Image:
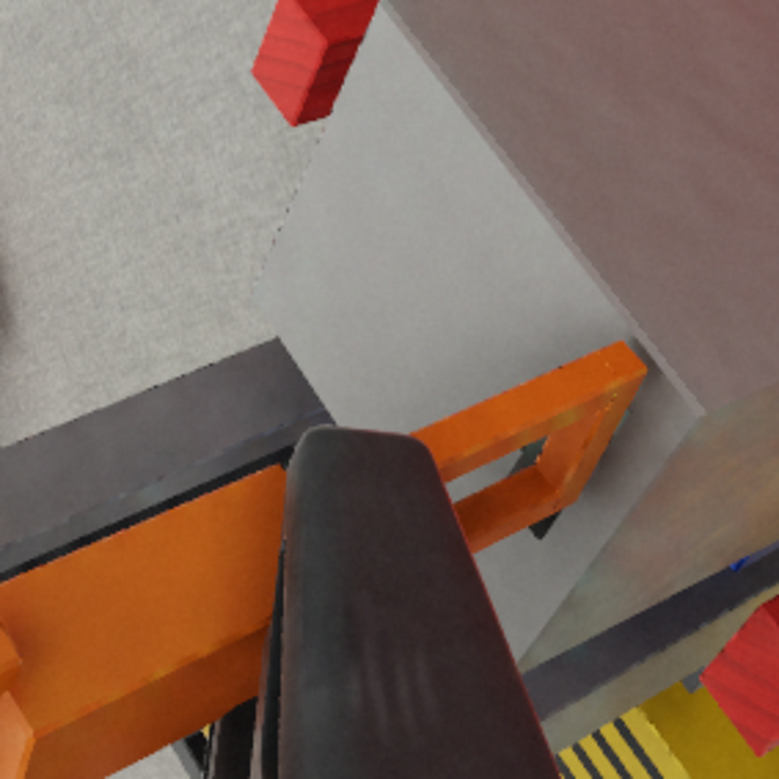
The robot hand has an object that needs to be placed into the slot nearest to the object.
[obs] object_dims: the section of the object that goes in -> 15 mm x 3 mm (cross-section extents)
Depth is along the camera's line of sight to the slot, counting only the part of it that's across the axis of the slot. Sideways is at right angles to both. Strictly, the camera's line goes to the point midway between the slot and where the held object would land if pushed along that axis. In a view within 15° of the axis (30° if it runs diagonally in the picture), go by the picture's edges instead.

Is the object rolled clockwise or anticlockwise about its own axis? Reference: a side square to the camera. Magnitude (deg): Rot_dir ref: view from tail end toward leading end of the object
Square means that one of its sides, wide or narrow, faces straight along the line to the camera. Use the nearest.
24° anticlockwise
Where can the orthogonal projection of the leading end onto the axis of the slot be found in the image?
(553, 454)
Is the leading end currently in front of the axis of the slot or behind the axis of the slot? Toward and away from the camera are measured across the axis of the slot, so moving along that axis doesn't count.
In front
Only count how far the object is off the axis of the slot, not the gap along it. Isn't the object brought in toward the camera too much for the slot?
Yes
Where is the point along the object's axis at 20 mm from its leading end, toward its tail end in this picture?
(372, 530)
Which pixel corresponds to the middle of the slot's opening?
(562, 450)
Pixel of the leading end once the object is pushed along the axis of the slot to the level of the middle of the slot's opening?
(609, 418)
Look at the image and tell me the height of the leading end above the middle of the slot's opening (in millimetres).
0.9
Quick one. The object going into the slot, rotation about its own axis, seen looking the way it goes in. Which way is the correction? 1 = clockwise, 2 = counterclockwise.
1
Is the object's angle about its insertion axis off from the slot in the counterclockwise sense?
Yes.
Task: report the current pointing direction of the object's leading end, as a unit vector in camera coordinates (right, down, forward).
[0.75, -0.24, 0.62]
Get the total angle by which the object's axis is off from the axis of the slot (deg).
2
